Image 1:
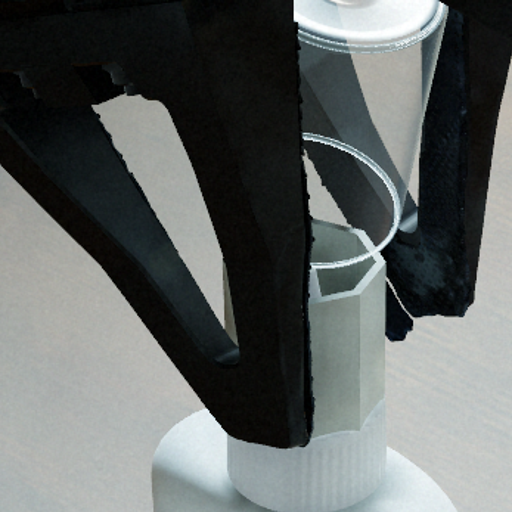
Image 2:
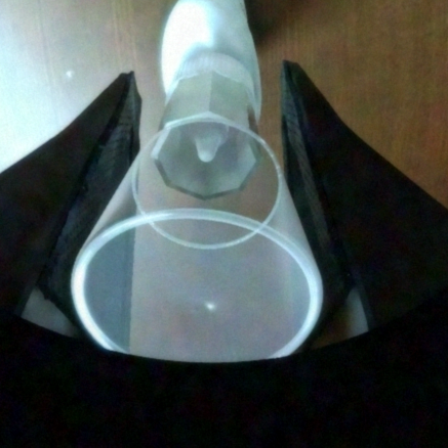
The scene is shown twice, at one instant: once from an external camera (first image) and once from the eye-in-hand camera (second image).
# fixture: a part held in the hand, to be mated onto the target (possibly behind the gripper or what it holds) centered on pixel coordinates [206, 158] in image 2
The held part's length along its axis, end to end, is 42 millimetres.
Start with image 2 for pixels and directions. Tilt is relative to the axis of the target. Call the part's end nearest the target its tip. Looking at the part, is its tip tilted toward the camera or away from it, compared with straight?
away

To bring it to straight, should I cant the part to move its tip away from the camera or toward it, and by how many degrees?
Tip toward the camera, 14°

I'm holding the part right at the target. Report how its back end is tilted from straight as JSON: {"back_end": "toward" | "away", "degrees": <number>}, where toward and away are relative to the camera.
{"back_end": "toward", "degrees": 14}
